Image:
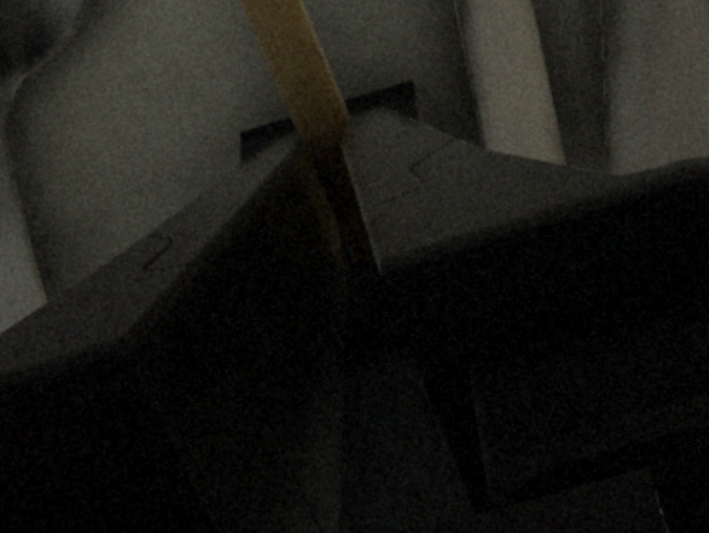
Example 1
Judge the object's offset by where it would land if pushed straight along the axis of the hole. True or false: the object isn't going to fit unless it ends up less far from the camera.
False

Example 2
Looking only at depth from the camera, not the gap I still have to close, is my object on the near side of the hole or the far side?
It's on the near side.

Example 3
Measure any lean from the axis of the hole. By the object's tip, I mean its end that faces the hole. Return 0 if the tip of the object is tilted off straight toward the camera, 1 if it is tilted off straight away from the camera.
1

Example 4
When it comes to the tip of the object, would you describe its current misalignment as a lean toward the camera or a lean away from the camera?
Away

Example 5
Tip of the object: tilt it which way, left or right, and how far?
2° to the left
